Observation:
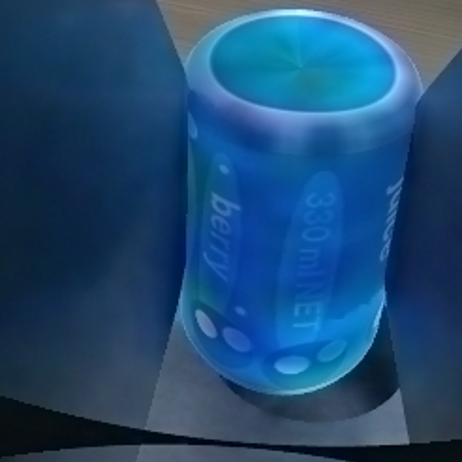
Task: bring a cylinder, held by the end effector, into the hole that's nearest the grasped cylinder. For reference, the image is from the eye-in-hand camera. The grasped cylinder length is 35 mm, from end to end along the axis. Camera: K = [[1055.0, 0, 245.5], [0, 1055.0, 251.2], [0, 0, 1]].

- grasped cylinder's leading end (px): (278, 327)
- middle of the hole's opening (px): (309, 343)
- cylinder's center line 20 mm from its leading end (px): (293, 190)
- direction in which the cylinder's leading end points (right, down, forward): [-0.05, 0.72, 0.69]
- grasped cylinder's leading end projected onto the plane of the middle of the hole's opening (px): (277, 339)
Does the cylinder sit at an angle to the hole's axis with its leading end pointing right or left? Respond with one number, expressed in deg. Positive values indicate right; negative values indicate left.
0
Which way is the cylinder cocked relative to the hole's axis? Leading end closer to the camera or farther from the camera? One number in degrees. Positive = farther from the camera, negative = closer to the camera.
5
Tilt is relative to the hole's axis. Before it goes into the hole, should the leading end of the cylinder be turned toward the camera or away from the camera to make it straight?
toward
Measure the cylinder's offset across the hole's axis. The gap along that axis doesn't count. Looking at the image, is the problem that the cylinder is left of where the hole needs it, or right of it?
It's left of it.
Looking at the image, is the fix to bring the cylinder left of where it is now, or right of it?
The fix is to bring it right.
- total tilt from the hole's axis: 5°
